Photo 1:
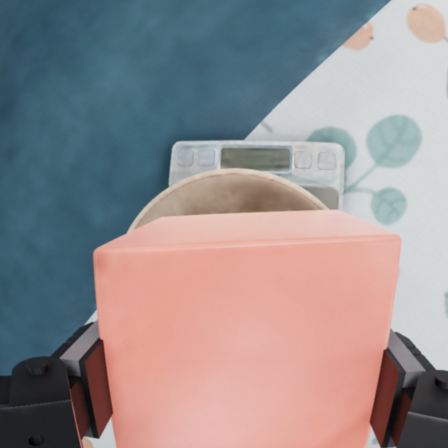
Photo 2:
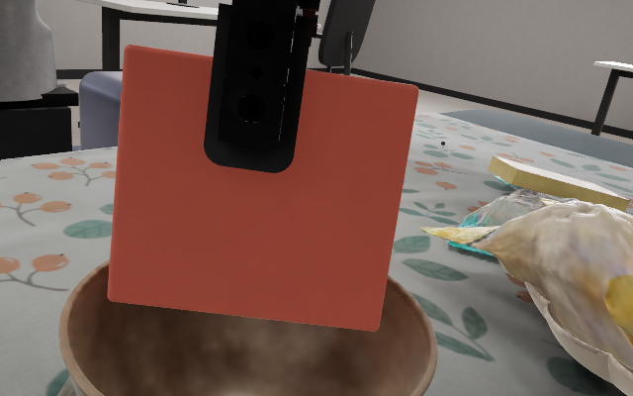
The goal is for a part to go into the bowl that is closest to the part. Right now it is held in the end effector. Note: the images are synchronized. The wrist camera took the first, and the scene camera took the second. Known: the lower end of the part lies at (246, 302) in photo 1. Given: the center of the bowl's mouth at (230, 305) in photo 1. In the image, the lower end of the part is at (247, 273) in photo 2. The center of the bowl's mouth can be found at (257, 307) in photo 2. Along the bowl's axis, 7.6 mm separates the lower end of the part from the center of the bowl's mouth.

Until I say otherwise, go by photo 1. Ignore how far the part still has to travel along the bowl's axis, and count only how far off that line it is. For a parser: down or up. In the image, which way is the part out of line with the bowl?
up
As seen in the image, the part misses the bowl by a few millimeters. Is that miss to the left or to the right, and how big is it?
To the right, 8.2 mm
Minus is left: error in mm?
8.2 mm
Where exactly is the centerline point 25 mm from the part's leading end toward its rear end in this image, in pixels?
(244, 326)
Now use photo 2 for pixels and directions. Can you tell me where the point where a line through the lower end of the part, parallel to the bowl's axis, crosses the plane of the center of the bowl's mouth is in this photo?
(245, 293)
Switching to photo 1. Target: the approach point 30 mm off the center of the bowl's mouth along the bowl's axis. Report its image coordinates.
(212, 331)
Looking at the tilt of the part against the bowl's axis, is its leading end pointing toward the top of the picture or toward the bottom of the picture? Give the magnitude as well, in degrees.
0.6° up
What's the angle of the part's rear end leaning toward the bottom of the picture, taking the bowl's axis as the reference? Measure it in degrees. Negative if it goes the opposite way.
+0.6
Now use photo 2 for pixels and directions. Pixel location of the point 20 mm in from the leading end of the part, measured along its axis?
(254, 216)
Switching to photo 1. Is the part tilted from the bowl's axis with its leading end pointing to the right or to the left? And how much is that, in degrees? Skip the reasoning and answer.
9.8° left
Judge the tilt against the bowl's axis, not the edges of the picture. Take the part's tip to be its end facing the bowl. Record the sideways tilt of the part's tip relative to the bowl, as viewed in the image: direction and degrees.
Left, 9.8°
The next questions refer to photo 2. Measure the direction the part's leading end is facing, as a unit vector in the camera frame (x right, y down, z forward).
[-0.14, 0.97, 0.18]
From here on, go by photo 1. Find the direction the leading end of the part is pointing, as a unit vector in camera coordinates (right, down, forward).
[0.00, -0.19, 0.98]
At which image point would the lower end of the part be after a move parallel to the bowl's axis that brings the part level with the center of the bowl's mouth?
(249, 297)
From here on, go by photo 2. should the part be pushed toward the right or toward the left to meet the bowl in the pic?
toward the right
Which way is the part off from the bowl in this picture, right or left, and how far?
Left, 4.4 mm
